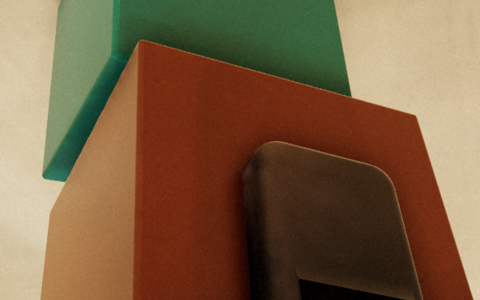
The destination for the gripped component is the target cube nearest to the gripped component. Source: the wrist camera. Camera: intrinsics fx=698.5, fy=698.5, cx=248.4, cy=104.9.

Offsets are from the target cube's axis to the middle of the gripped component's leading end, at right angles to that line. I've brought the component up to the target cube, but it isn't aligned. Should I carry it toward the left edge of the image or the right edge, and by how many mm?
The left edge, 5.9 mm
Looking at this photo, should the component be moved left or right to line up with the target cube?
It should be moved left.
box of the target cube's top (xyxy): [40, 53, 357, 209]
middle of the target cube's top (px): (190, 147)
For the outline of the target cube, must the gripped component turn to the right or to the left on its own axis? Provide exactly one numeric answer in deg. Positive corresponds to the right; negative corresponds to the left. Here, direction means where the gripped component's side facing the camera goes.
0.4
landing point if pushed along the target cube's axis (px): (222, 140)
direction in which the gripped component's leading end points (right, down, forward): [-0.09, -0.77, 0.64]
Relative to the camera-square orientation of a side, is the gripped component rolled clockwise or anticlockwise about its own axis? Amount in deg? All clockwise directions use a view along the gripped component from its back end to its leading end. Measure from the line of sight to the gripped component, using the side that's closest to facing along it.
clockwise, 27.8 degrees
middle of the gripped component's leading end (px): (223, 164)
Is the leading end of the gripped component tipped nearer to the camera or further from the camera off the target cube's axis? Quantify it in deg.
further, 7.4 degrees
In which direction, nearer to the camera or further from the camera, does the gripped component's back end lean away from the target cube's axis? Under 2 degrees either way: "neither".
nearer
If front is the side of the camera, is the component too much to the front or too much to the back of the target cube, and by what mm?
Too much to the front, 2.1 mm.
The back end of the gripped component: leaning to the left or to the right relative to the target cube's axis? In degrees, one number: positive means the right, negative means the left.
1.0
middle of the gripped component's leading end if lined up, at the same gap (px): (191, 171)
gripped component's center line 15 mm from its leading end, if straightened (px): (228, 243)
